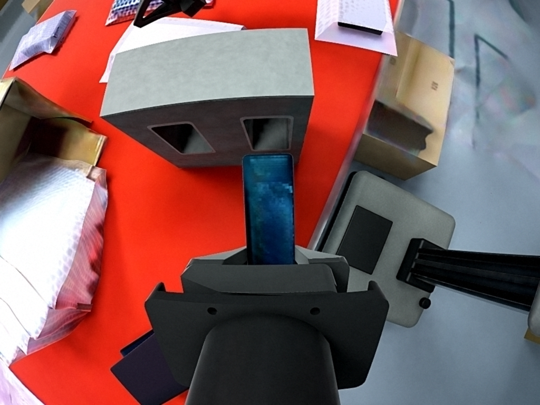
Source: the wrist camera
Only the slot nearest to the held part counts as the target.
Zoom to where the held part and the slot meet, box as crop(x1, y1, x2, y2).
crop(140, 30, 430, 320)
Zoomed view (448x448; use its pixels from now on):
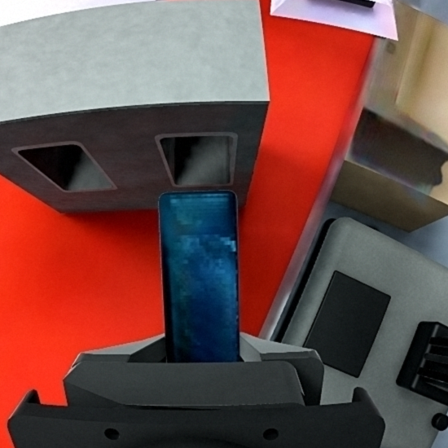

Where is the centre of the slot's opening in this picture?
(199, 164)

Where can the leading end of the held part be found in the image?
(200, 192)

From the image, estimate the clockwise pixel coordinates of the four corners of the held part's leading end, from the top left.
(159, 192), (235, 189), (229, 193), (175, 195)

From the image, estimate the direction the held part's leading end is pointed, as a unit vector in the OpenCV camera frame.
[-0.03, -0.99, -0.15]

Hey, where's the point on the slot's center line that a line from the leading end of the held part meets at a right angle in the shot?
(200, 199)

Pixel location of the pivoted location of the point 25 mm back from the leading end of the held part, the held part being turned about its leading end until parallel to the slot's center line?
(200, 241)

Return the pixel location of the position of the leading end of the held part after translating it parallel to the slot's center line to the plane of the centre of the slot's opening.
(199, 155)

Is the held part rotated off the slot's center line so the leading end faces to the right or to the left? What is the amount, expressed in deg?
1.2° left

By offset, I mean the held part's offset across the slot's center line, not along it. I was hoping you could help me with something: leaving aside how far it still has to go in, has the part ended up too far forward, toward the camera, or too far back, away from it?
forward

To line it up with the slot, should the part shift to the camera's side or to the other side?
the other side

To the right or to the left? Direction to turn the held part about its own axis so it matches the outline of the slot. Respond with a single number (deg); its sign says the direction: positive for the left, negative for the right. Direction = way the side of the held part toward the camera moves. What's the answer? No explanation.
+0.2

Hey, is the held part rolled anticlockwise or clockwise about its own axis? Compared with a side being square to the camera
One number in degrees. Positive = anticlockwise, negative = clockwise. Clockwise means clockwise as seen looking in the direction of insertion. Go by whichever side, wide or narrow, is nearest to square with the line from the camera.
+2.1

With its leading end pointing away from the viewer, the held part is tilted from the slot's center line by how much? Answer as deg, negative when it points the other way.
-15.4

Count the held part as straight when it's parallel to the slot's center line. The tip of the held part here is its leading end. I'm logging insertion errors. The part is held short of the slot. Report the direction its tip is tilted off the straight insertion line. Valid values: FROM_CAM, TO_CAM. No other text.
TO_CAM
